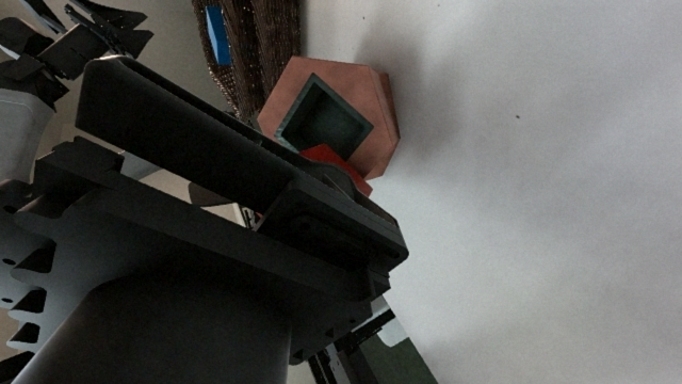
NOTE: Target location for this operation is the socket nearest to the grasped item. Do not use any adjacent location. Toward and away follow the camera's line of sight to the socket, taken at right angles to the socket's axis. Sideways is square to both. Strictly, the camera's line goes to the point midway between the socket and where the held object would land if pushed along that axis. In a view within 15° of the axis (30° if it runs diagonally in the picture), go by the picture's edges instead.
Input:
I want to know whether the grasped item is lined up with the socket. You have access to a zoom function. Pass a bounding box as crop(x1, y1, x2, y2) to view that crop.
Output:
crop(200, 20, 510, 330)
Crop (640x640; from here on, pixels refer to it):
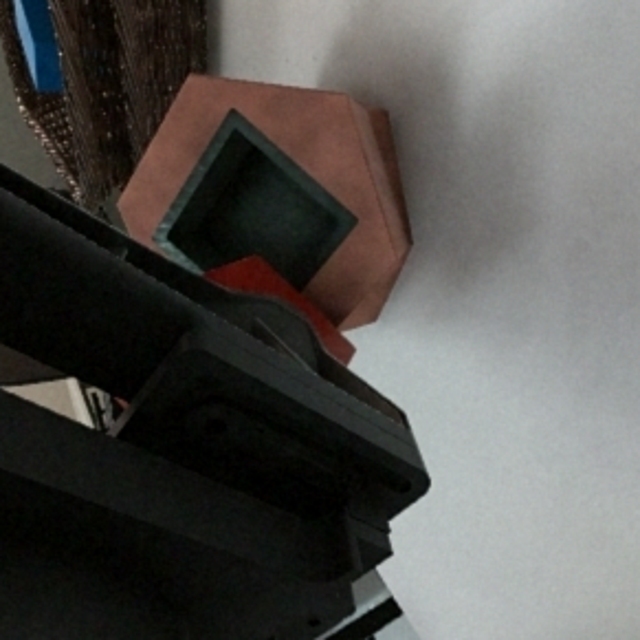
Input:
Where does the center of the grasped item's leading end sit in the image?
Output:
(266, 347)
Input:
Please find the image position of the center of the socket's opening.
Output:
(248, 230)
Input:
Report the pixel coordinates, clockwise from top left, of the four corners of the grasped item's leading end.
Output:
(257, 252), (359, 348), (275, 431), (184, 345)
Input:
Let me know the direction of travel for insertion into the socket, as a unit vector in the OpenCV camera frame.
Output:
[0.29, -0.31, 0.91]
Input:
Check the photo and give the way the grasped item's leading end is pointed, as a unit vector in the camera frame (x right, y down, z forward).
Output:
[0.30, -0.31, 0.90]
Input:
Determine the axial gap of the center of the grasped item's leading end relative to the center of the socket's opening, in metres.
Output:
0.0099 m
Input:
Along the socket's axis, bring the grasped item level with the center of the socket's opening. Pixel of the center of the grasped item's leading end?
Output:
(275, 339)
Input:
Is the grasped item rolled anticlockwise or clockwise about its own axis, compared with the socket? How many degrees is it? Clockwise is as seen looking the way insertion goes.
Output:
clockwise, 1 deg
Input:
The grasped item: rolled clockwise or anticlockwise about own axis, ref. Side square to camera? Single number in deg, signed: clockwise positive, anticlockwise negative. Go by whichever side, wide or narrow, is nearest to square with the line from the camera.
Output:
-6
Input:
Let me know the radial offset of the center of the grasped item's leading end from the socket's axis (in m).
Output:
0.0435 m
